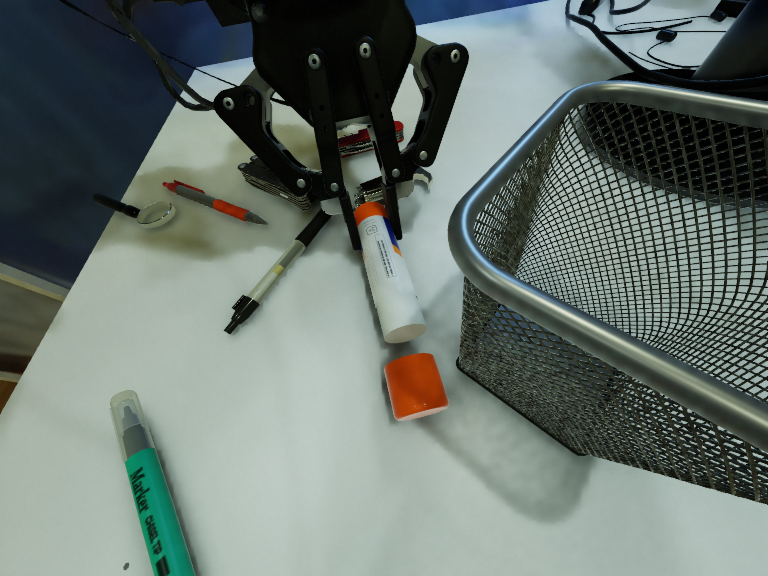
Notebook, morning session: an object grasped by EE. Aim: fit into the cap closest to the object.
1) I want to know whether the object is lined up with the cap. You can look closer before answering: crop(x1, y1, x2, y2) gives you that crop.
crop(300, 200, 510, 410)
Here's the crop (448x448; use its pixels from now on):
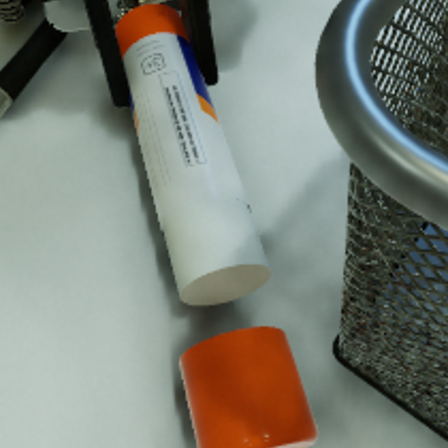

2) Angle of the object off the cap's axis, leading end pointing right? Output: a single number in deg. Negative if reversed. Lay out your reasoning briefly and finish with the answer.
Leading end at [225, 286]
50 mm back along its center line: [181, 138]
If it were straight, that would be at [184, 140]
The difference has a component of 2.3 px left
At about 3.21 px/mm, that's 2.3 / 3.21 = 0.7 mm
Its tail end leans asin(0.7 / 50) = 1° that way, so its leading end points right
So: 1

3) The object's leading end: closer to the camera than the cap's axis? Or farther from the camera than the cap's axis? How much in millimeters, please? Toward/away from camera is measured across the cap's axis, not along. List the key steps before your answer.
Leading end at [225, 286], cap at [232, 348]
Gap along the axis ≈ 15.6 mm
Pushed straight in, it lands at [242, 343]
Its miss has a component of 1.8 px closer to the camera
Scale that way ≈ 1.14 px/mm
Offset = 1.8 / 1.14 = 1.6 mm
So: 1.6 mm closer

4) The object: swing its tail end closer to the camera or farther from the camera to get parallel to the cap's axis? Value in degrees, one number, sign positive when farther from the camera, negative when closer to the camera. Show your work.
Leading end at [225, 286]
50 mm back along its center line: [181, 138]
If it were straight, that would be at [184, 140]
The difference has a component of 2.3 px closer to the camera
At about 1.97 px/mm, that's 2.3 / 1.97 = 1.2 mm
Its tail end leans asin(1.2 / 50) = 1° that way, so its leading end points farther from the camera
So: 1

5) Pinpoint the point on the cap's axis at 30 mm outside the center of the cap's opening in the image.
[203, 243]

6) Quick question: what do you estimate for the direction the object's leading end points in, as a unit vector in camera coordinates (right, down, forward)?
[0.23, 0.82, -0.52]
